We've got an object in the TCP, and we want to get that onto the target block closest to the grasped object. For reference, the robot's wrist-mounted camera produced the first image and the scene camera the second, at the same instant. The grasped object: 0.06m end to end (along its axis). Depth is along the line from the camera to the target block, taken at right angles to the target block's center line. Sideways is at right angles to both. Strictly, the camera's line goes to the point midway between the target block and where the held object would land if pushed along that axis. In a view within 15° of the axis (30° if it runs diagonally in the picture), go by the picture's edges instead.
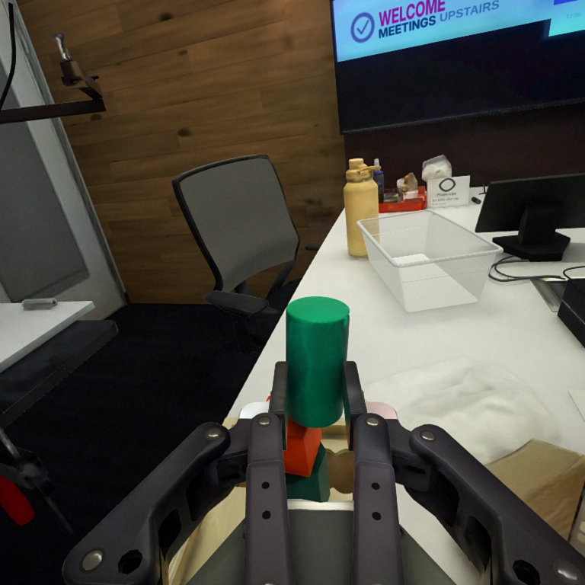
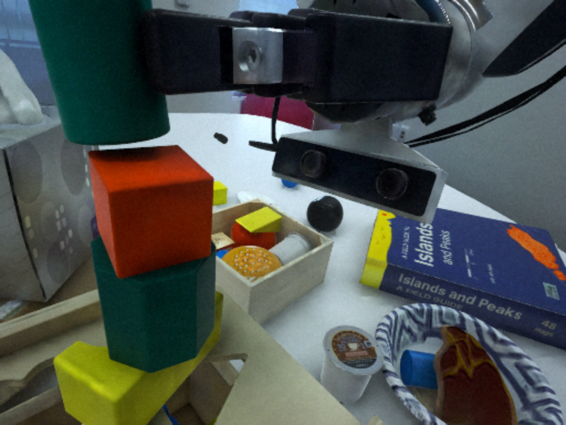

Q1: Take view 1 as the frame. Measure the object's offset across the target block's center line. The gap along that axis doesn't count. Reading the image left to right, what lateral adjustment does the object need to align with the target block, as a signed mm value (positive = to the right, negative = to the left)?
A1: -17 mm
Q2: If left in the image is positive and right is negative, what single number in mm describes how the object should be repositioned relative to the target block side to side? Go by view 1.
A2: +17 mm
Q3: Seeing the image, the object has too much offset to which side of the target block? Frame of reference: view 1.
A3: The right
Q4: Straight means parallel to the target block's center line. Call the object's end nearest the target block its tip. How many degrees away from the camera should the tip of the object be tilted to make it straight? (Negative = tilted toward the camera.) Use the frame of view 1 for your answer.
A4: 2.1°
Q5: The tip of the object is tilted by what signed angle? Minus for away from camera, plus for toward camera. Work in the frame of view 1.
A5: +2.1°
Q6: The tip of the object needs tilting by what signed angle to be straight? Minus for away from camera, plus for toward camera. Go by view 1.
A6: -2.1°
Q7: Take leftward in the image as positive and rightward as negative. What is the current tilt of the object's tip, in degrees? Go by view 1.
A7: 8.6°
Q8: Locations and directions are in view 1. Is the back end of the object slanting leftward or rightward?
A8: It slants rightward.
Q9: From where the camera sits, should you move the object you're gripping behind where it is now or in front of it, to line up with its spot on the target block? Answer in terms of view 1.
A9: Behind
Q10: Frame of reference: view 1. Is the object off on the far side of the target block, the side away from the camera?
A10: No
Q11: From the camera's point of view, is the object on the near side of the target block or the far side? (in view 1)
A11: The near side.
